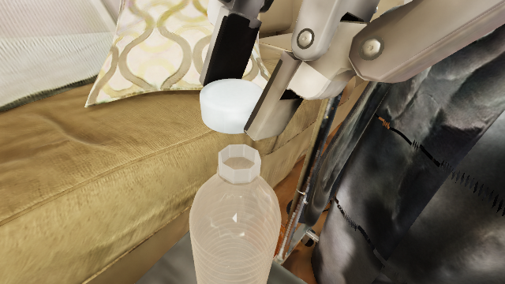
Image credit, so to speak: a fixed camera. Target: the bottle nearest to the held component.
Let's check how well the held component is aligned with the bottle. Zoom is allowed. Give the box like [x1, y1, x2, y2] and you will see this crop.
[160, 70, 280, 190]
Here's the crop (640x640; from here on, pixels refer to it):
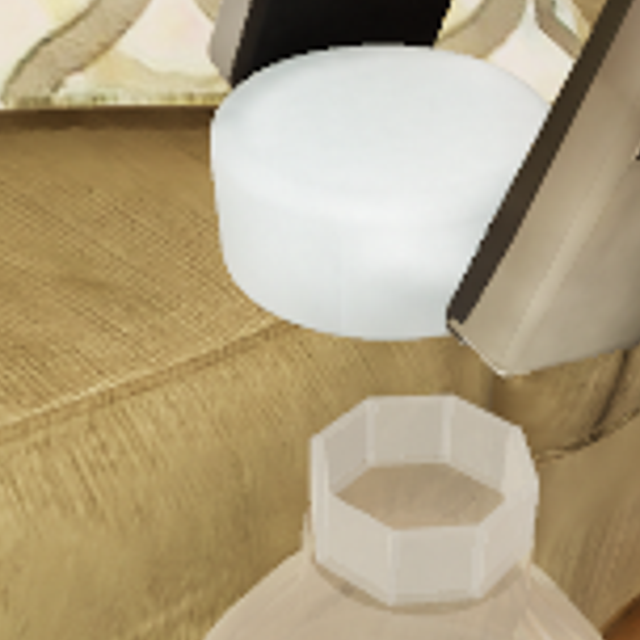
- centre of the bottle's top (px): [423, 460]
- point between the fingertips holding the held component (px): [420, 212]
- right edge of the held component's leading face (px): [554, 246]
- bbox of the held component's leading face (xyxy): [223, 160, 553, 343]
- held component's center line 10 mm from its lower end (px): [388, 144]
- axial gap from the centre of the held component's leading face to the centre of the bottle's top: 26.0 mm
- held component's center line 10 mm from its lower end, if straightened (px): [394, 141]
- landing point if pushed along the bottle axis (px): [380, 459]
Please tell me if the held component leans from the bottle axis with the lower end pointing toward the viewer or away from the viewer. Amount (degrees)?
away, 3°
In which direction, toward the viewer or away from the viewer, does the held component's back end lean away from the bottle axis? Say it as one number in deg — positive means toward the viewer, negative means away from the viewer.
+3
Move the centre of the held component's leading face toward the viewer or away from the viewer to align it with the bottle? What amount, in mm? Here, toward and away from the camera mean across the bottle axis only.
away, 0.3 mm
